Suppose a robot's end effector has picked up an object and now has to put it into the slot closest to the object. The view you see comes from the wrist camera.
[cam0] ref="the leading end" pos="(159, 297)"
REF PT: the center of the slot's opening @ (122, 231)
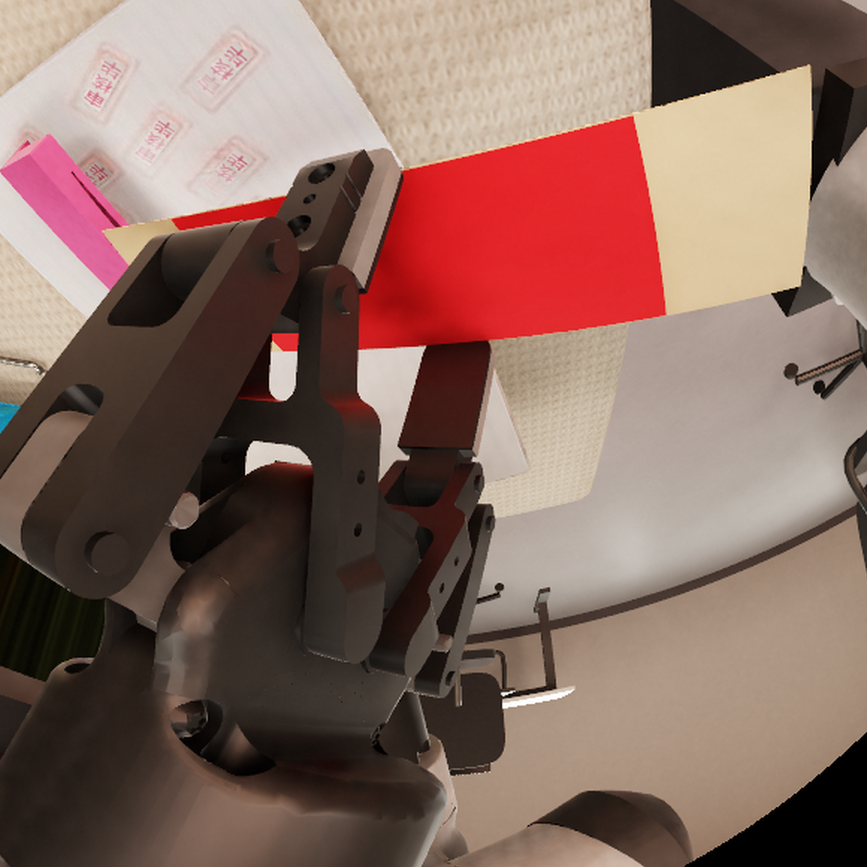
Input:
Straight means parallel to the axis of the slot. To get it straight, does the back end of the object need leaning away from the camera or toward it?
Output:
Toward the camera

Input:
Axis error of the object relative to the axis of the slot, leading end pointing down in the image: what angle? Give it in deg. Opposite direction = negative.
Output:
-1
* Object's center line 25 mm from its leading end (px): (207, 294)

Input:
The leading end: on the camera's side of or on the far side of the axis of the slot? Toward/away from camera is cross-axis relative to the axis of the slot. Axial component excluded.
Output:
Camera's side
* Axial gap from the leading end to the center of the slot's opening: 38 mm

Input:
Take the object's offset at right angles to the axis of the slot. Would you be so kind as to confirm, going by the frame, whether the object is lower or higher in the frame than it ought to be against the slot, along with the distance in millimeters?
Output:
Lower, 29 mm

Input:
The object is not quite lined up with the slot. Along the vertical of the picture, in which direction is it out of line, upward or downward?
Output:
Downward
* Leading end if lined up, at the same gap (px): (173, 220)
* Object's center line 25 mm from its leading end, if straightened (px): (201, 294)
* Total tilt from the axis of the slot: 6°
